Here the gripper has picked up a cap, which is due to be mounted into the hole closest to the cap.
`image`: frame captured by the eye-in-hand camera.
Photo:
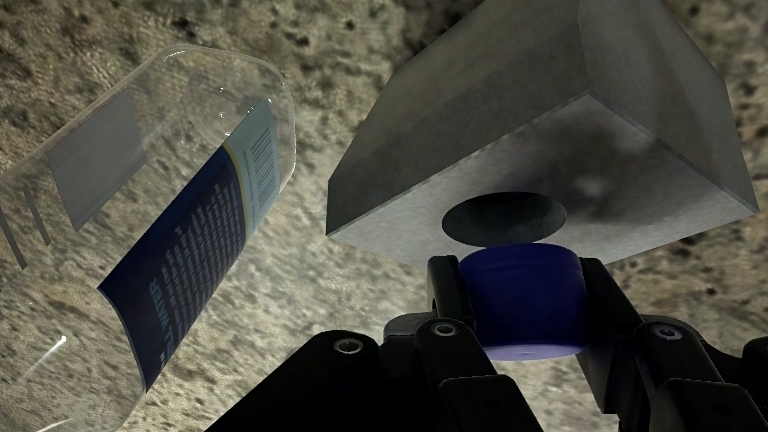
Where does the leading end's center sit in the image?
[516, 259]
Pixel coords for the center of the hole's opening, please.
[503, 222]
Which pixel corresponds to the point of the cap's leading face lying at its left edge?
[457, 264]
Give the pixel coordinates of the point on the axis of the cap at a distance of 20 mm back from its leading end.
[524, 339]
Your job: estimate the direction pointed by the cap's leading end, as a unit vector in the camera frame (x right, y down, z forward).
[-0.02, -0.93, 0.35]
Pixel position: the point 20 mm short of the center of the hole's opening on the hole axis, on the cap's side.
[509, 294]
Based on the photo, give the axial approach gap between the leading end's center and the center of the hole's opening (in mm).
11.1 mm
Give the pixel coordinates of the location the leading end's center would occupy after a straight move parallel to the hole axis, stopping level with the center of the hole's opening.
[512, 220]
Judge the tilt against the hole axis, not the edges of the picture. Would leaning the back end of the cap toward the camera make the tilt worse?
No
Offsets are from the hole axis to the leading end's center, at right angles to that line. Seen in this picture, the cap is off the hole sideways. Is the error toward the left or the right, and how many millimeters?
Toward the right, 2.4 mm
